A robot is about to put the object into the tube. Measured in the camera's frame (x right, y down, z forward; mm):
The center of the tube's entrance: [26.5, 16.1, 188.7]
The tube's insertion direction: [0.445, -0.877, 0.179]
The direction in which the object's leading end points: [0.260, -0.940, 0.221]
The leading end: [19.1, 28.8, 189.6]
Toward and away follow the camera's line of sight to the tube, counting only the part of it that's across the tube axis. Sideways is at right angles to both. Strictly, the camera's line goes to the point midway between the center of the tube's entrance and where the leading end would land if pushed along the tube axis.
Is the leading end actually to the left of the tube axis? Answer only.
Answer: yes
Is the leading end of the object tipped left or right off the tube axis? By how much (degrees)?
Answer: 11 deg left
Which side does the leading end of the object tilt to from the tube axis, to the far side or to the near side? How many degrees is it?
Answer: 1 deg to the far side
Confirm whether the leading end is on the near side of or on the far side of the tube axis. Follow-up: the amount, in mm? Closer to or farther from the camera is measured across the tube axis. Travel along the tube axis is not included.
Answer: 3 mm to the far side
